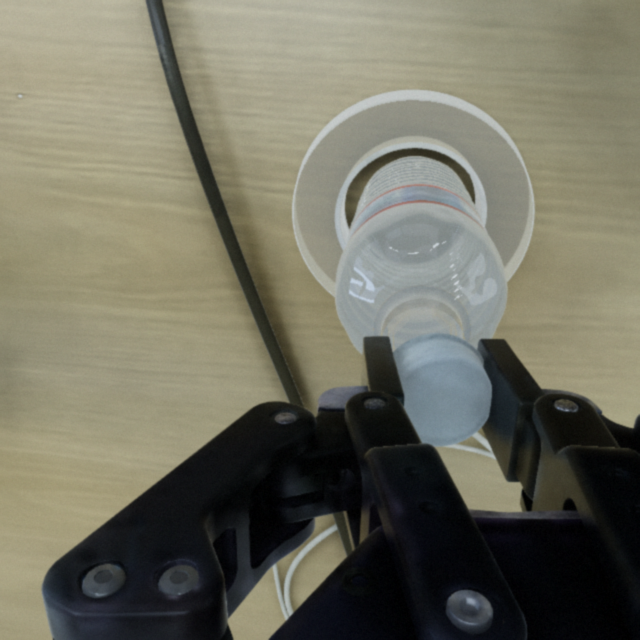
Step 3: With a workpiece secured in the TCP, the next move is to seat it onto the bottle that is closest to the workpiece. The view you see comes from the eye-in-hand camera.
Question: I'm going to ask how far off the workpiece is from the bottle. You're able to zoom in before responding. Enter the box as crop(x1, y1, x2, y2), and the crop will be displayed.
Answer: crop(340, 280, 530, 470)
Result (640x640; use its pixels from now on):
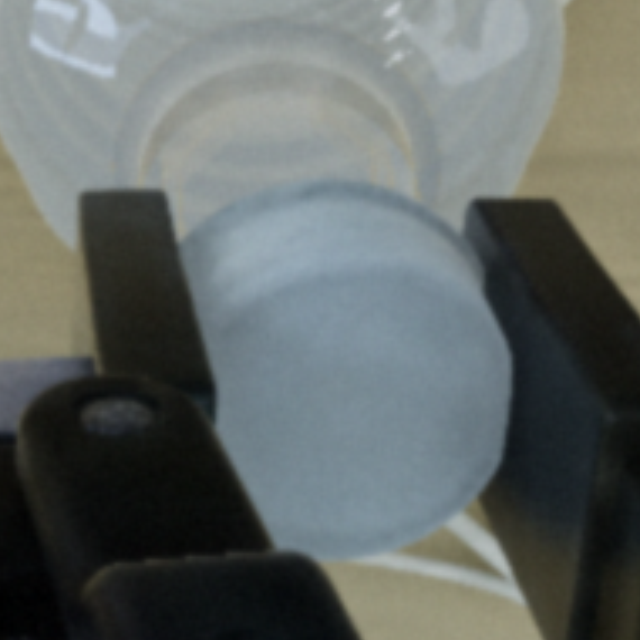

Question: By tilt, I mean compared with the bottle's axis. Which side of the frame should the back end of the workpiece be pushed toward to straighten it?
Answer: Left

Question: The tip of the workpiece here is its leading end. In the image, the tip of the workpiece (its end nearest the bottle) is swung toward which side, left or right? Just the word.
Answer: left

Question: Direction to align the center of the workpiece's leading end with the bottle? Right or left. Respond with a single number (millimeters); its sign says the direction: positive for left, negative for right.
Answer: 2.2

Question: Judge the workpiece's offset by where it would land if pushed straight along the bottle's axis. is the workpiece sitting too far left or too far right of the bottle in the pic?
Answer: too far right

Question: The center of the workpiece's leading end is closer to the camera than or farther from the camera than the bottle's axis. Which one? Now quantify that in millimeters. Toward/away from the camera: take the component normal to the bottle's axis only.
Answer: farther, 1.0 mm

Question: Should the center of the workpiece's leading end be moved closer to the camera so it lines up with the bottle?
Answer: yes

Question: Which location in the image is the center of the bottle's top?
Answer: [278, 224]

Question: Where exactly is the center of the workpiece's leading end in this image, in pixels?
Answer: [314, 342]

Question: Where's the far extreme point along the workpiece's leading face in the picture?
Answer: [326, 495]

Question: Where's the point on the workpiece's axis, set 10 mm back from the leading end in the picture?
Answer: [337, 404]

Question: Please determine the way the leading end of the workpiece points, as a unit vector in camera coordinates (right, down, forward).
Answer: [0.00, -0.38, 0.93]

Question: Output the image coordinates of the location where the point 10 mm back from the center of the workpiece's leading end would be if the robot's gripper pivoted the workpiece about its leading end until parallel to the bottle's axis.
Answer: [320, 405]

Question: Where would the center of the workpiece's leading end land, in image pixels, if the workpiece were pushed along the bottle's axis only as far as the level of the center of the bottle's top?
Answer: [304, 232]
